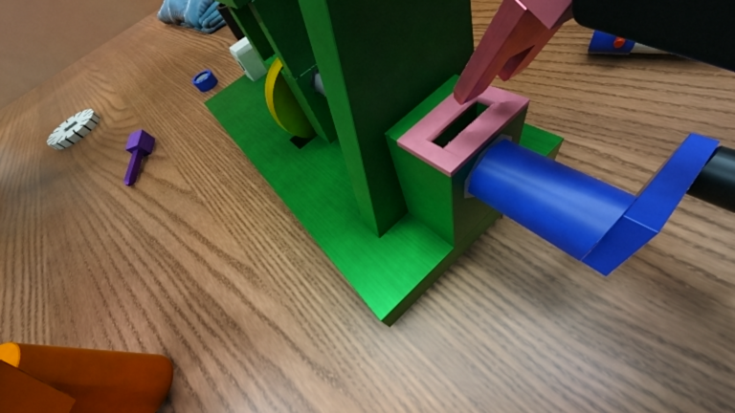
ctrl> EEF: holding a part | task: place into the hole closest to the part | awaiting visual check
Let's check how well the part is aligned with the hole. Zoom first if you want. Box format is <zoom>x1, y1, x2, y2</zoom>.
<zoom>370, 0, 600, 230</zoom>
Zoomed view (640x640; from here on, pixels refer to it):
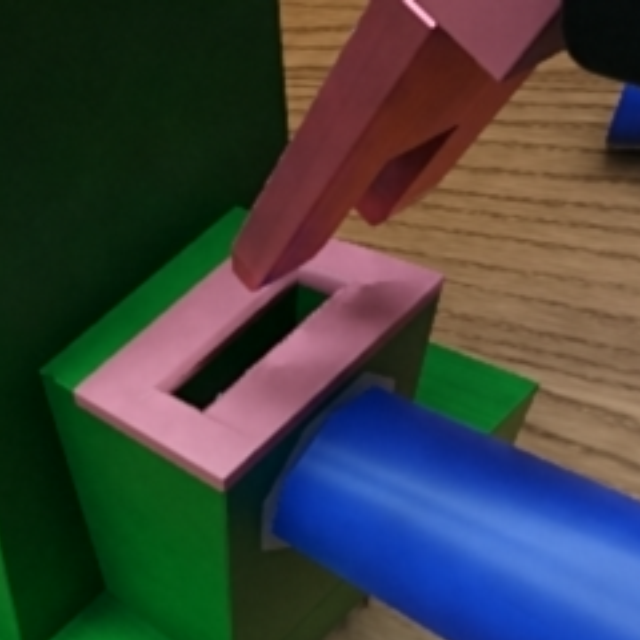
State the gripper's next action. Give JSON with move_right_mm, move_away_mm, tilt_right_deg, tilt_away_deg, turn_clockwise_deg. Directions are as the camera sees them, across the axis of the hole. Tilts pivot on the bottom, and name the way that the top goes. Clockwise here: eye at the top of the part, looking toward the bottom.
{"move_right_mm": -5.4, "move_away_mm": 0.8, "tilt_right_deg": -25, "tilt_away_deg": 11, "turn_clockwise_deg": -7}
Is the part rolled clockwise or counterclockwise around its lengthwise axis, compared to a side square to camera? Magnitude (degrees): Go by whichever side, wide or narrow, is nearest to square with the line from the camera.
Clockwise, 21°
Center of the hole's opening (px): x=252, y=334
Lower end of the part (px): x=318, y=240
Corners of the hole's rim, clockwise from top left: x=160, y=385, x=297, y=265, x=344, y=282, x=203, y=408
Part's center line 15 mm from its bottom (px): x=433, y=78
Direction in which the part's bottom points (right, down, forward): [-0.10, 0.31, 0.95]
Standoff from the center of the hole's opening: 10.6 mm
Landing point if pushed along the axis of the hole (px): x=310, y=335
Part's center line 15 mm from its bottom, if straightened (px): x=334, y=53
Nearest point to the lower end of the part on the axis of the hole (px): x=253, y=242
